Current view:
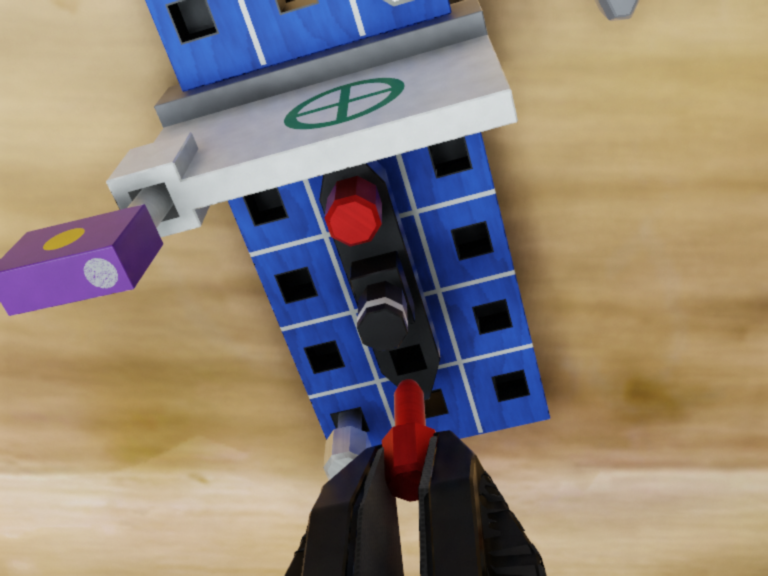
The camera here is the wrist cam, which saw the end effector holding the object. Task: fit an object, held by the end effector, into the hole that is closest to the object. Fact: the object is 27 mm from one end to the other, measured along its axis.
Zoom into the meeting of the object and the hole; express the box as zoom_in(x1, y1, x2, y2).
zoom_in(230, 230, 570, 570)
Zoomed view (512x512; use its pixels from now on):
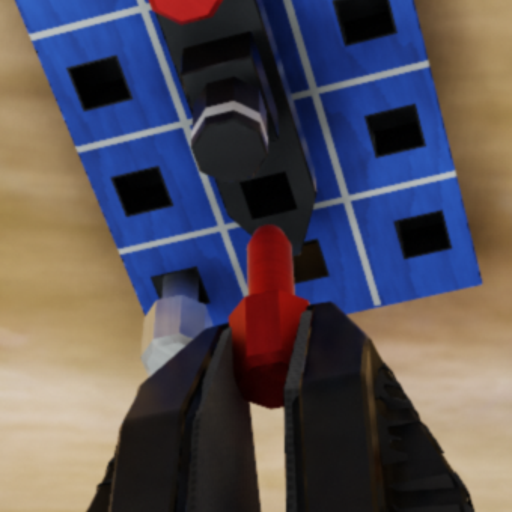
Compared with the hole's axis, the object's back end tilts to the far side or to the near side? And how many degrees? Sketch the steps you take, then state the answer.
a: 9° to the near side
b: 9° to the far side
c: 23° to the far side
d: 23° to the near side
Leading end at (268,233)
20 mm back along its center line: (273,342)
If it were straight, that would be at (271,324)
The difference has a component of 19.3 px to the far side
At about 5.92 px/mm, that's 19.3 / 5.92 = 3.3 mm
Its back end leans asin(3.3 / 20) = 9° that way, so its leading end points to the near side
So: b
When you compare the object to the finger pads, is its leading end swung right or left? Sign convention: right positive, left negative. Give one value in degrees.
1
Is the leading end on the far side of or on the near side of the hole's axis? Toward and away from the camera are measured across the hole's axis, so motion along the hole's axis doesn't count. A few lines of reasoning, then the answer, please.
Leading end at (268,233), hole at (268,195)
Gap along the axis ≈ 21.2 mm
Pushed straight in, it lands at (265,153)
Its miss has a component of 41.9 px to the near side
Scale that way ≈ 5.24 px/mm
Offset = 41.9 / 5.24 = 8.0 mm
So: near side
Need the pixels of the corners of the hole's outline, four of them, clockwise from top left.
(239,182), (285,171), (297,209), (252,219)
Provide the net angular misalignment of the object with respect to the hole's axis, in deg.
9°
